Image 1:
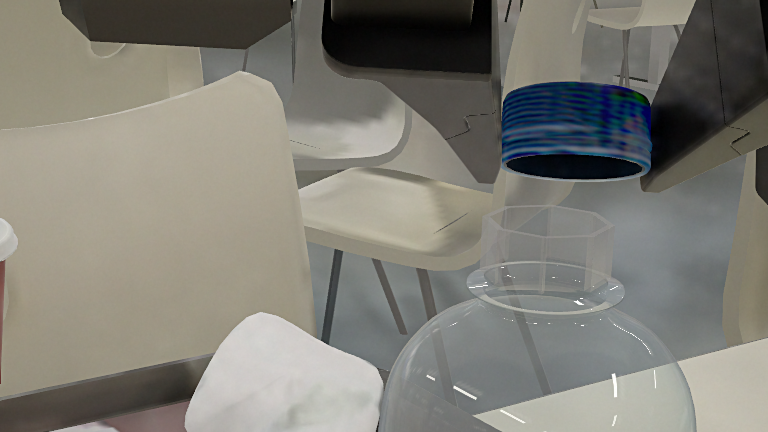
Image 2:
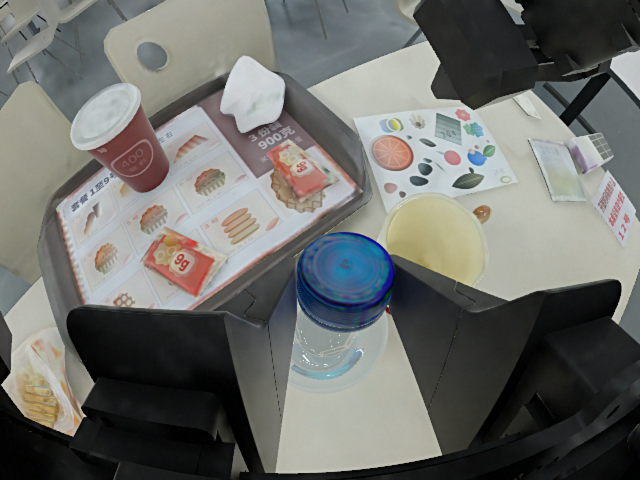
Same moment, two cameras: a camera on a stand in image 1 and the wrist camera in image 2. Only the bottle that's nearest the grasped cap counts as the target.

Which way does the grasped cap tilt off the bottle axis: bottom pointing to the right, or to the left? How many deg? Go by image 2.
left, 1 deg
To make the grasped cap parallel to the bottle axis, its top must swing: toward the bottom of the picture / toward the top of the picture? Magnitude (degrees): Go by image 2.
down, 23 deg
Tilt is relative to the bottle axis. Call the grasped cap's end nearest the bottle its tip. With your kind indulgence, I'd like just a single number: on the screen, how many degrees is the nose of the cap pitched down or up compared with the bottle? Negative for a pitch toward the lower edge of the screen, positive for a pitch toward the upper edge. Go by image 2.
-23°
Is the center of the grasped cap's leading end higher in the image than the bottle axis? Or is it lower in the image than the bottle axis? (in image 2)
higher
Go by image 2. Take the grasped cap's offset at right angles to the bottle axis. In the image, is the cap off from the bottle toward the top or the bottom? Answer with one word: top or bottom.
top
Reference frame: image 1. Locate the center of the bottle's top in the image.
[548, 220]
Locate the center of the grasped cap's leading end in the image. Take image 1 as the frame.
[573, 168]
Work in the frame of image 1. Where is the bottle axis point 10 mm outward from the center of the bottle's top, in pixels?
[550, 174]
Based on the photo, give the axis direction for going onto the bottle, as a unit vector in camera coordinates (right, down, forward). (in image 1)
[-0.03, 0.97, 0.26]
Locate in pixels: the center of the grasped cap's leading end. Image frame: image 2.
[342, 292]
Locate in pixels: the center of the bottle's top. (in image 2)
[326, 320]
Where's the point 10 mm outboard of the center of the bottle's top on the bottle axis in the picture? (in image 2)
[327, 317]
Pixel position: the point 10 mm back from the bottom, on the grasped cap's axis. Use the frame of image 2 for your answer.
[345, 275]
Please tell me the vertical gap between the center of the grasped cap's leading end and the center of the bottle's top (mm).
9.4 mm
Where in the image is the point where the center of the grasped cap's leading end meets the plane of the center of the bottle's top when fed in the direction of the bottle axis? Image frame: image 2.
[340, 296]
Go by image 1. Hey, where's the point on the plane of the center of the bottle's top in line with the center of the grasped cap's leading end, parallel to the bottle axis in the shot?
[570, 211]
